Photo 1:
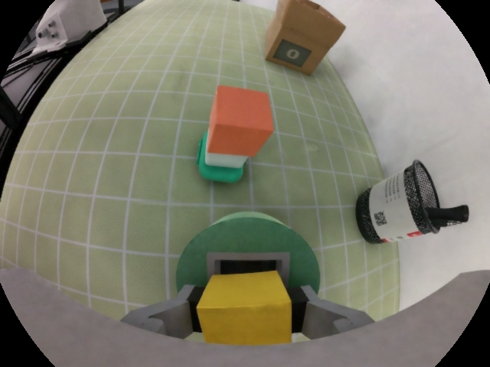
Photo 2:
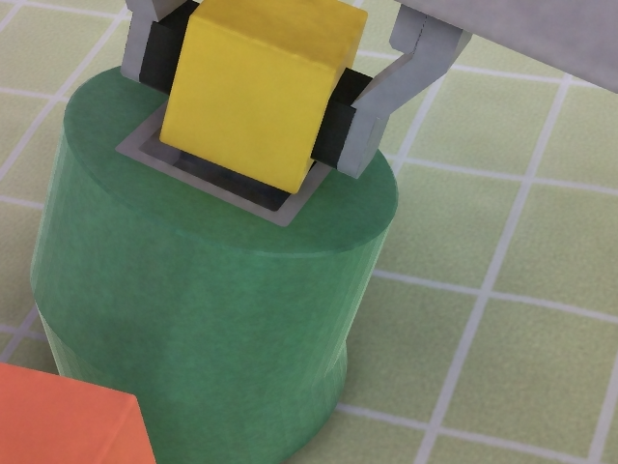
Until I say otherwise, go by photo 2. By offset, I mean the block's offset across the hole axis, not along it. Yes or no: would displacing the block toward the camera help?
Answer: Yes

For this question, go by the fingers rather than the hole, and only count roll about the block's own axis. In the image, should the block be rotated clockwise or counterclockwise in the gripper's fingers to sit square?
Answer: clockwise

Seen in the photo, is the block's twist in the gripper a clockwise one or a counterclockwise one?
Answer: It's a counterclockwise twist.

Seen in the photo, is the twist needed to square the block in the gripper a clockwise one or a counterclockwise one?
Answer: It's a clockwise twist.

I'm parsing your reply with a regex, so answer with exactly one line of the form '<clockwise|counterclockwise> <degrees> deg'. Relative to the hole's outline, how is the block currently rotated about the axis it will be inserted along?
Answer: counterclockwise 5 deg

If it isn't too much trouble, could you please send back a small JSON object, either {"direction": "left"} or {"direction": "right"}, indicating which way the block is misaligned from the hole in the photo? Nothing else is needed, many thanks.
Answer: {"direction": "right"}
